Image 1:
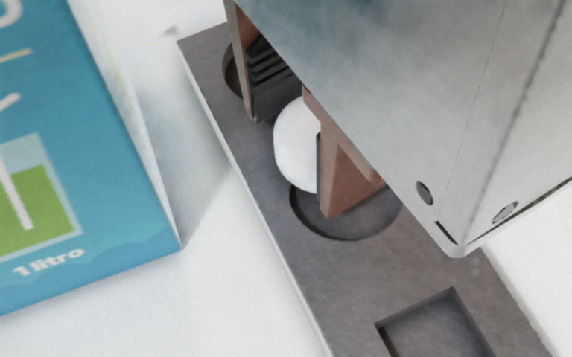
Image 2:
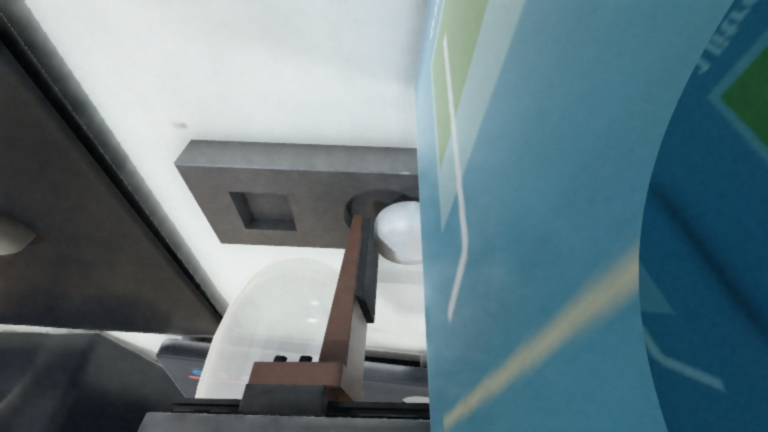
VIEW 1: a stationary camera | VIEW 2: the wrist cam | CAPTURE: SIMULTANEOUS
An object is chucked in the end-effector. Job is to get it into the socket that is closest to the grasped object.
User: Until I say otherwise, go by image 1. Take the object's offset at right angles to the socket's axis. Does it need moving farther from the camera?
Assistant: No.
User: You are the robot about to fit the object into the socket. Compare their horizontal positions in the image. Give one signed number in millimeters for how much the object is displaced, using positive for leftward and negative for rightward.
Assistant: +6.6 mm
